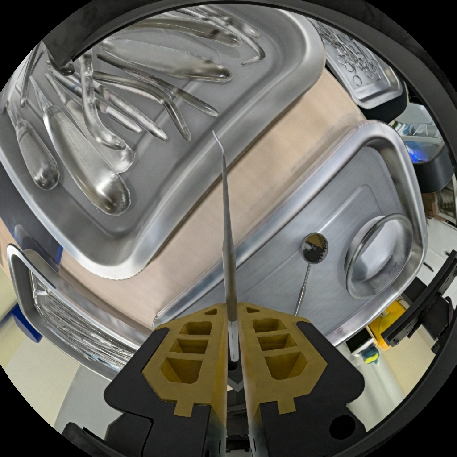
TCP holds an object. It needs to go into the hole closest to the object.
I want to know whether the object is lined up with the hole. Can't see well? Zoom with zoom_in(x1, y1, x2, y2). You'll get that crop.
zoom_in(170, 310, 270, 410)
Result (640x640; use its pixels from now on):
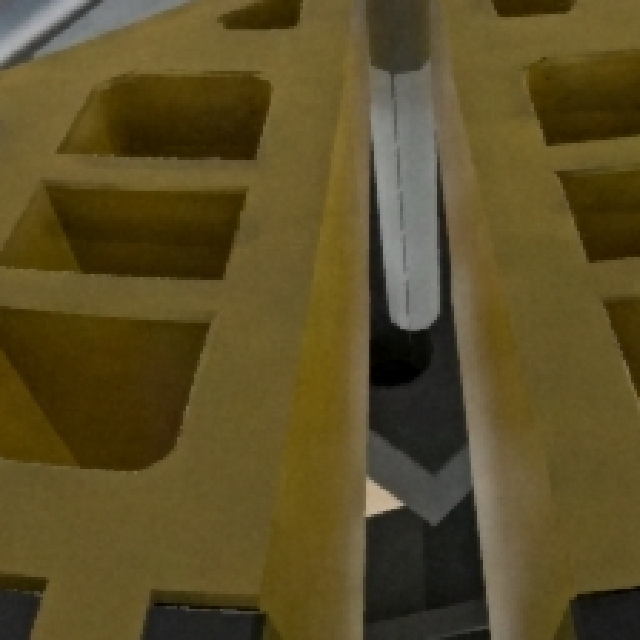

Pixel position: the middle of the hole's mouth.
[388, 349]

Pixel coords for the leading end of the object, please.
[414, 312]

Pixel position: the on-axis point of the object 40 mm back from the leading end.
[402, 107]

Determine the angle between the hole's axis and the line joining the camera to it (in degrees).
25°

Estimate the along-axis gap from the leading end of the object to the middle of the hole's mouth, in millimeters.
14 mm

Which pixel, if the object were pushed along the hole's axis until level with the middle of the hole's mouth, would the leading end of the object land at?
[415, 360]

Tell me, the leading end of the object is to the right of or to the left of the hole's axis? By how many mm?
Right, 3 mm

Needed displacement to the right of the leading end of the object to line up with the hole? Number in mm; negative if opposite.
-3

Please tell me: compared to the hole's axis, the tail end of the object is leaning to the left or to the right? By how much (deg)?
Left, 1°

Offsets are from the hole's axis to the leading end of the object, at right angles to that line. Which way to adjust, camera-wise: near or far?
Far.

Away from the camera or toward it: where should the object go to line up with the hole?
Away from it
